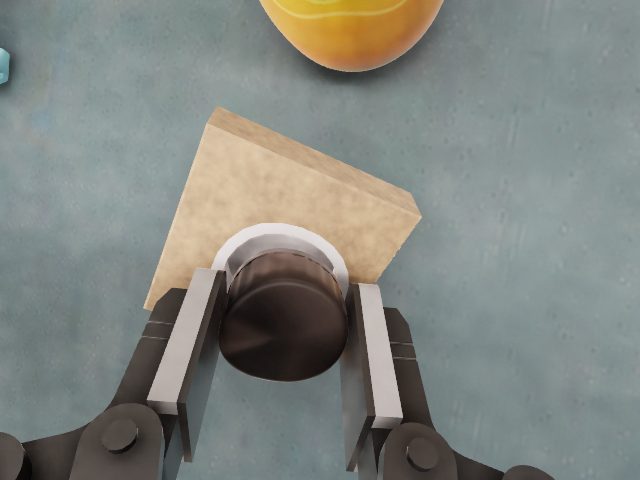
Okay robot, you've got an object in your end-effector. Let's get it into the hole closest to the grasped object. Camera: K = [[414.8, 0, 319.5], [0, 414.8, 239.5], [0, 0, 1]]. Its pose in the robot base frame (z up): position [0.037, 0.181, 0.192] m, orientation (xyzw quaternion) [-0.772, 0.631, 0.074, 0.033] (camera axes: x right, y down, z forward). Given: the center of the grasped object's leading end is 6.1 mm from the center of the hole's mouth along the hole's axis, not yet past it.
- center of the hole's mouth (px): (278, 283)
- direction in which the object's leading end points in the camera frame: [-0.06, -0.38, 0.92]
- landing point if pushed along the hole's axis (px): (284, 285)

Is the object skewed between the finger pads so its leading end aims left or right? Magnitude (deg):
1° left

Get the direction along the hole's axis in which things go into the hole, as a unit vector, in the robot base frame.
[0.47, 0.27, -0.84]

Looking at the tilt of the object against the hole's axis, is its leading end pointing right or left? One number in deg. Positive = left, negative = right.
0

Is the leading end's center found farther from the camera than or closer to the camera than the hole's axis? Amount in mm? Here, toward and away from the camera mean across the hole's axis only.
0.6 mm farther

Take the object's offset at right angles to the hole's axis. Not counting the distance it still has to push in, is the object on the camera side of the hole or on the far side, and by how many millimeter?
On the far side, 0.6 mm.

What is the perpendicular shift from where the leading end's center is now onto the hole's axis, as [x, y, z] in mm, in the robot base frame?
[0.4, 1.7, 0.7]

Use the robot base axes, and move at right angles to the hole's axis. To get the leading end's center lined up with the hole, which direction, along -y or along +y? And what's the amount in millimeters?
1.7 mm +y

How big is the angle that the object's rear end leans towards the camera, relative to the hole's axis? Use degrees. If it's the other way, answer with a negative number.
11

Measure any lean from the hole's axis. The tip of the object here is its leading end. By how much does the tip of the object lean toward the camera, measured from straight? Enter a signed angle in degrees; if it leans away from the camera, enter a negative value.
-11°

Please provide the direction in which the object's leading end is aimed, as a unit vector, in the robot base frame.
[0.29, 0.27, -0.92]
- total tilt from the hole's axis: 11°
